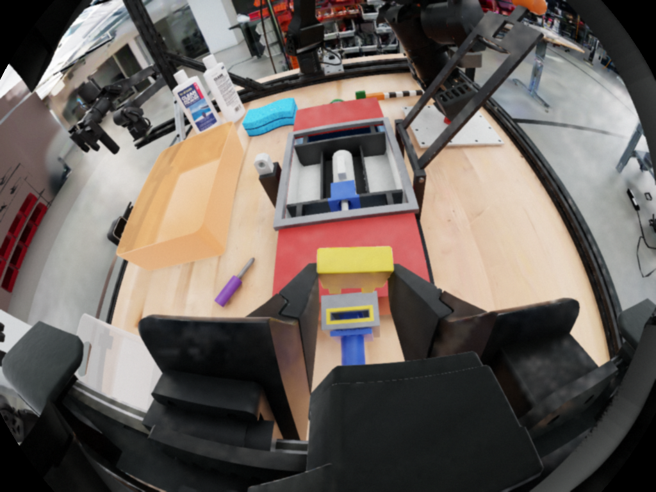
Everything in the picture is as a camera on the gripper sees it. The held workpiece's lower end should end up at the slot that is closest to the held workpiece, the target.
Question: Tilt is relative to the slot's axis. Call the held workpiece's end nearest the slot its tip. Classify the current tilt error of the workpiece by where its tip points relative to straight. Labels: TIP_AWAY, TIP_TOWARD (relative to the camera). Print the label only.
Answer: TIP_AWAY
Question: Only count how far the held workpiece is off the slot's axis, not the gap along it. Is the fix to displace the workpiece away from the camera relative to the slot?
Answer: No
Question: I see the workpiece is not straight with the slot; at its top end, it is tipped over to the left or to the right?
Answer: It is tipped to the right.
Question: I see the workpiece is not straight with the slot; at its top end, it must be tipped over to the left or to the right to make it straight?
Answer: It must be tipped to the left.
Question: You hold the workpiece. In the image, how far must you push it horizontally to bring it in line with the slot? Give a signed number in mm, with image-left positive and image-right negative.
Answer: +6.5 mm
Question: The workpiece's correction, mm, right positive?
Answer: -6.5 mm
